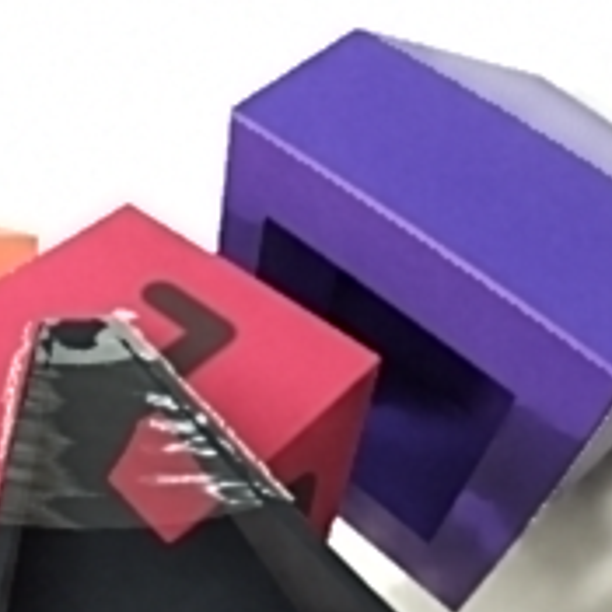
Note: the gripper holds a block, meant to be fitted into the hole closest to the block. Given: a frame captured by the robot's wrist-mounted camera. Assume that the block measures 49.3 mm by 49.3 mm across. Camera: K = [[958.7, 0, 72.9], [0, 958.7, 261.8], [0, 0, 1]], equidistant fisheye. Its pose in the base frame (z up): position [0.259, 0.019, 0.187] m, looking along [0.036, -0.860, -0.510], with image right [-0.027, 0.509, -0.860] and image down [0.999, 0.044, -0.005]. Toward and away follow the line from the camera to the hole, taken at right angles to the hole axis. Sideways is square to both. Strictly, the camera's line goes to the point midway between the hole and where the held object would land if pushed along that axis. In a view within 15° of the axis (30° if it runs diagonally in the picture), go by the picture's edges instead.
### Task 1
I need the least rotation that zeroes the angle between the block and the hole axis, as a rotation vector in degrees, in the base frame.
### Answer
[3, 4, -2]

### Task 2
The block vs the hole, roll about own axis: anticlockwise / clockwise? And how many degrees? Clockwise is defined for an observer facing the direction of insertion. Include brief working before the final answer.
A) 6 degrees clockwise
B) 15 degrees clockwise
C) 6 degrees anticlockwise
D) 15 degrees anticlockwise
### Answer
Across its leading end, its midline runs from (128, 309) to (352, 467)
Matched to the hole, that would run from (129, 300) to (349, 476)
So it's rolled about 6° anticlockwise
So: C

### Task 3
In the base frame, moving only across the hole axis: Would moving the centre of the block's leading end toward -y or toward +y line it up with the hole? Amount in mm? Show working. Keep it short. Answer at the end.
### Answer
Move toward the bottom of the picture ≈ 14.9 mm, along [0.70, 0.57, -0.43]
Move away from the viewer ≈ 0.9 mm, along [0.49, -0.82, -0.30]
y: 14.9 × 0.57 + 0.9 × -0.82 = 7.8 mm
So: 7.8 mm +y

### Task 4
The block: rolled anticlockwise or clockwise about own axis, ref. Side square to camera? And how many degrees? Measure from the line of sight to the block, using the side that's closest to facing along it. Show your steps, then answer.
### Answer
Across its leading end, its midline runs from (128, 309) to (352, 467)
Square to the camera, that would run from (140, 268) to (326, 499)
So it's rolled about 28° anticlockwise
So: 28 degrees anticlockwise

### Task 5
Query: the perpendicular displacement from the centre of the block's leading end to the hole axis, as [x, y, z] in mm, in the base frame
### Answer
[10.9, 7.9, -6.6]

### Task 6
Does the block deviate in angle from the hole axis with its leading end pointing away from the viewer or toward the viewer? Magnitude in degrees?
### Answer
5 degrees away

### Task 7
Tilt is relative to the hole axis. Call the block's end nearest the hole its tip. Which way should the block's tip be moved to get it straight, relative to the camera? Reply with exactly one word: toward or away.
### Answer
toward

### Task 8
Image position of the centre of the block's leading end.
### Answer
(233, 383)

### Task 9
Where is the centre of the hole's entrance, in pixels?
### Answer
(355, 392)

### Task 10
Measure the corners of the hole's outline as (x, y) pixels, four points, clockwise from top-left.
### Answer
(265, 214), (517, 396), (428, 545), (237, 388)

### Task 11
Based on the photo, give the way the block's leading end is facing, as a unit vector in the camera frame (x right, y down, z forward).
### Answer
[0.74, -0.46, 0.48]

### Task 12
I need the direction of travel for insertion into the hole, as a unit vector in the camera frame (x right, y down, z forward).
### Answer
[0.75, -0.51, 0.42]

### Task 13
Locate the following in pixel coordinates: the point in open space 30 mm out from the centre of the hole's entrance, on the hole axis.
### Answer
(238, 502)

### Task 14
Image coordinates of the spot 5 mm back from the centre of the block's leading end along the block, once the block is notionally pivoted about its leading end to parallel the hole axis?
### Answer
(212, 401)

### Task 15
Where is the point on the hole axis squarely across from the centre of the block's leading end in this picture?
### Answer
(291, 453)

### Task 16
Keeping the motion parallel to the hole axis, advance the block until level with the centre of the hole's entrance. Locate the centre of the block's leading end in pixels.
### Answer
(300, 326)
